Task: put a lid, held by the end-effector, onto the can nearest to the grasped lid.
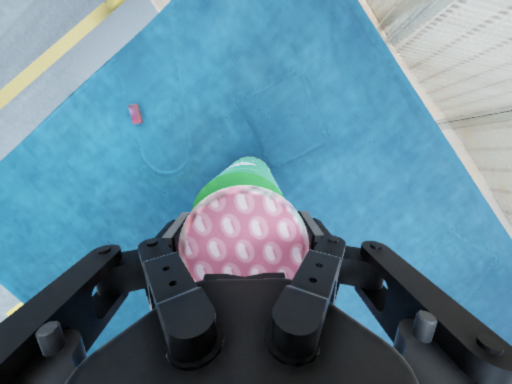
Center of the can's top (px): [240, 221]
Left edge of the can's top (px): [190, 215]
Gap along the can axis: 3.22 cm

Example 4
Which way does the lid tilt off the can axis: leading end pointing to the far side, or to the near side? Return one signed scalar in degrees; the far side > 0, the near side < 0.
0.6

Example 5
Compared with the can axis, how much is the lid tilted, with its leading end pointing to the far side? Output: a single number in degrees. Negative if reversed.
0.6
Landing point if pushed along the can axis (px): [246, 228]
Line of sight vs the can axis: 17.5°
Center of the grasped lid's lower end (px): [244, 247]
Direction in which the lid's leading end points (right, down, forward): [-0.04, -0.16, 0.99]

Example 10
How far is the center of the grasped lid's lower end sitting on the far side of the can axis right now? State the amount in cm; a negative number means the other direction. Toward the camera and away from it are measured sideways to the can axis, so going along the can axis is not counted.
0.47
